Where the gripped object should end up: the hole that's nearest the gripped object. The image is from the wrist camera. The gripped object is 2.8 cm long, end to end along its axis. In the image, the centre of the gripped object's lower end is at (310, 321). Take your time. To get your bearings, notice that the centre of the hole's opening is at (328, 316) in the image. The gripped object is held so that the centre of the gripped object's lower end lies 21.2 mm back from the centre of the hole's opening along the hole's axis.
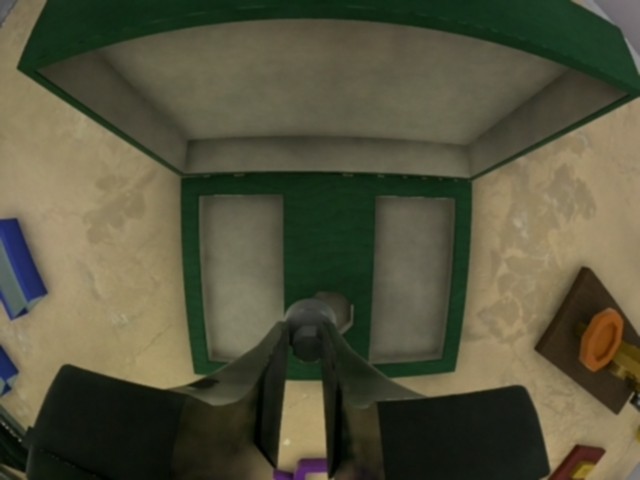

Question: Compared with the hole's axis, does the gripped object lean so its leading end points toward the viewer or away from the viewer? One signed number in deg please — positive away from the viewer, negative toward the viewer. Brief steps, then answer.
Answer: If it were straight, the gripped object would be seen about 21° from end-on
It's seen about 28° from end-on
Its rear end leans 28 - 21 = 7° away from the viewer, so its leading end points toward the viewer
=> -7

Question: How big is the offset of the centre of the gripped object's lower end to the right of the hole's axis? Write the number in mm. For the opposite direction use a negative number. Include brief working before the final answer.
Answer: Leading end at (310, 321), hole at (328, 316)
Gap along the axis ≈ 21.2 mm
Pushed straight in, it lands at (310, 307)
Its miss has a component of 17.2 px to the left
Scale that way ≈ 1.74 px/mm
Offset = 17.2 / 1.74 = 9.9 mm
=> -9.9

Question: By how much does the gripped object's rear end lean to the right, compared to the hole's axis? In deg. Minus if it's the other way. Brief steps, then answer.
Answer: Leading end at (310, 321)
20 mm back along its center line: (309, 341)
If it were straight, that would be at (309, 336)
The difference has a component of 0.9 px to the left
At about 2.22 px/mm, that's 0.9 / 2.22 = 0.4 mm
Its rear end leans asin(0.4 / 20) = 1° that way, so its leading end points to the right
=> -1

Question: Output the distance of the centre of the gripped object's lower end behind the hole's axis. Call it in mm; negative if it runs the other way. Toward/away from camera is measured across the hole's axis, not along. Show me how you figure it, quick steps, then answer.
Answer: Leading end at (310, 321), hole at (328, 316)
Gap along the axis ≈ 21.2 mm
Pushed straight in, it lands at (310, 307)
Its miss has a component of 9.5 px toward the viewer
Scale that way ≈ 1.63 px/mm
Offset = 9.5 / 1.63 = 5.8 mm
=> -5.8
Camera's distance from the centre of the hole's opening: 18.5 cm
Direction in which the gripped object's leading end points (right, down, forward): [-0.01, -0.23, 0.97]
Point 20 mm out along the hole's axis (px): (330, 329)
